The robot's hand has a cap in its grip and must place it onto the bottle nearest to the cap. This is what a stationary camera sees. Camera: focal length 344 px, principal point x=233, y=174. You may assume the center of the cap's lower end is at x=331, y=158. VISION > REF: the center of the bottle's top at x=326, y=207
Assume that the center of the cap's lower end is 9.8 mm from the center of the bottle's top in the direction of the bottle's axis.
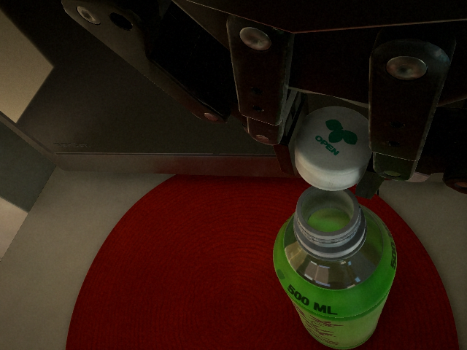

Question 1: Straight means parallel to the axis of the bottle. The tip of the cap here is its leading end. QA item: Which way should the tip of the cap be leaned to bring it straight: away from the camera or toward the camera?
The tip should be leaned 8° toward the camera.
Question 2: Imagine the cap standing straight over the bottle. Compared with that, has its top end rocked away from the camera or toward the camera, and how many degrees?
Toward the camera, 8 degrees.
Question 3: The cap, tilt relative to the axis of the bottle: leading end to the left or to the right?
left
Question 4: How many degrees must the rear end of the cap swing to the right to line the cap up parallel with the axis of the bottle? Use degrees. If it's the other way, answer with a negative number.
-6
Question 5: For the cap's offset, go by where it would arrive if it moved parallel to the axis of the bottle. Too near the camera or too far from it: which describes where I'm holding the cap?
Too far from it.
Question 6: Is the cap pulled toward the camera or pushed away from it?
pushed
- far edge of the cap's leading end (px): x=328, y=127
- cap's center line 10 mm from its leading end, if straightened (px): x=330, y=144
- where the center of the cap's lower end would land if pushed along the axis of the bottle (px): x=331, y=171
